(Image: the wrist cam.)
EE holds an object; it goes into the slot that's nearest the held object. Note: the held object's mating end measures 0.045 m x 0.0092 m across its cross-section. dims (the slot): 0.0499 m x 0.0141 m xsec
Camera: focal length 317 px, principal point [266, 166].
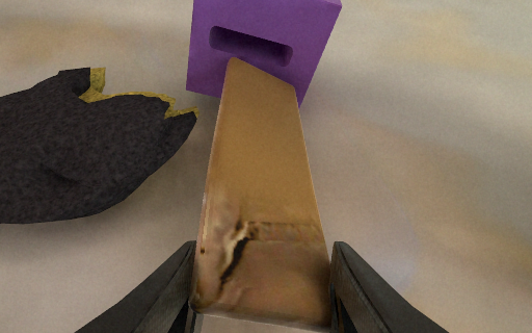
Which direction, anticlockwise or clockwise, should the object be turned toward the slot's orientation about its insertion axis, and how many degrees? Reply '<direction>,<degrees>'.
anticlockwise,13.5
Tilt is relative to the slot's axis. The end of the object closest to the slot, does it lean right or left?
It leans left.
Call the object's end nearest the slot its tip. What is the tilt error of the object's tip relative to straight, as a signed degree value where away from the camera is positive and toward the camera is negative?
+6.3°
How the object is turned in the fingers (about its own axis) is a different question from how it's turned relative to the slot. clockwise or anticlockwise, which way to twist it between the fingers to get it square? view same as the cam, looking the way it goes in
anticlockwise
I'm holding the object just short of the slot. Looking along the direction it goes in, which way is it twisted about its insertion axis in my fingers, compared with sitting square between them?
Clockwise
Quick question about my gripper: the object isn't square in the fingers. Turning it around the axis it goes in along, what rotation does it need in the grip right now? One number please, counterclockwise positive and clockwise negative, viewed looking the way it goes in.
28.3°
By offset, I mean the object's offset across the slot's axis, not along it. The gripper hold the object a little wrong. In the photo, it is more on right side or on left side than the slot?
Right side
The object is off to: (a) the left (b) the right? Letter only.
b
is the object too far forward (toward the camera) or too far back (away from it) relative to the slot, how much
too far back, 15.5 mm
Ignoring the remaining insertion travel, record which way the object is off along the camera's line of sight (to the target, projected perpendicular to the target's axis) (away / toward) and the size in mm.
Away, 15.5 mm
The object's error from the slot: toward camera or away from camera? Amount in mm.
Away from camera, 15.5 mm.
